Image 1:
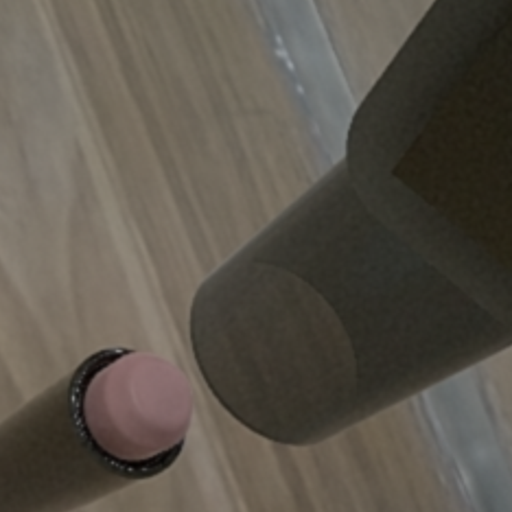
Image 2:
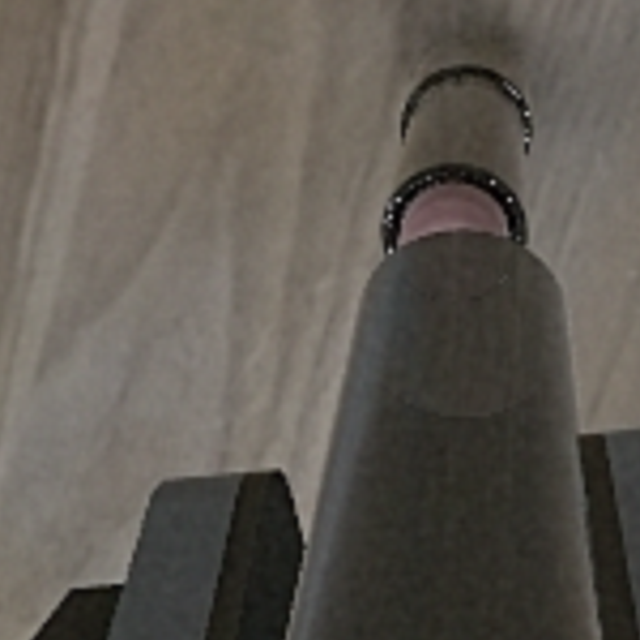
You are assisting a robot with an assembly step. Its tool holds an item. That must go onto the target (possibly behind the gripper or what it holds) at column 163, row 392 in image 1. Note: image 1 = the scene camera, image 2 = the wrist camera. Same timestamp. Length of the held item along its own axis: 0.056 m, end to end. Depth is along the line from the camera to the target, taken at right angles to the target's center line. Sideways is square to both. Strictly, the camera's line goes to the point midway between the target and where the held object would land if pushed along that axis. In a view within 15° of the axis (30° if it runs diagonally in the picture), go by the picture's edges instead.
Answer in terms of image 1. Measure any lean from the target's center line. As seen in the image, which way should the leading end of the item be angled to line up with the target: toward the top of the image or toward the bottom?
top
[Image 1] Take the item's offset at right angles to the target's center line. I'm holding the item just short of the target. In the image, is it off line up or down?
down
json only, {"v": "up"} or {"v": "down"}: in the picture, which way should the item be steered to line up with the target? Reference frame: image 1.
{"v": "up"}
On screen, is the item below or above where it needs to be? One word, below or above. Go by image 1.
below
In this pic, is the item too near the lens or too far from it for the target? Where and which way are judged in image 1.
Too near
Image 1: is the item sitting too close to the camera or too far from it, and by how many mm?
too close to the camera, 1.7 mm
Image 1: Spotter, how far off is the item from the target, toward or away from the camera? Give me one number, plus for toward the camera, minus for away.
+1.7 mm
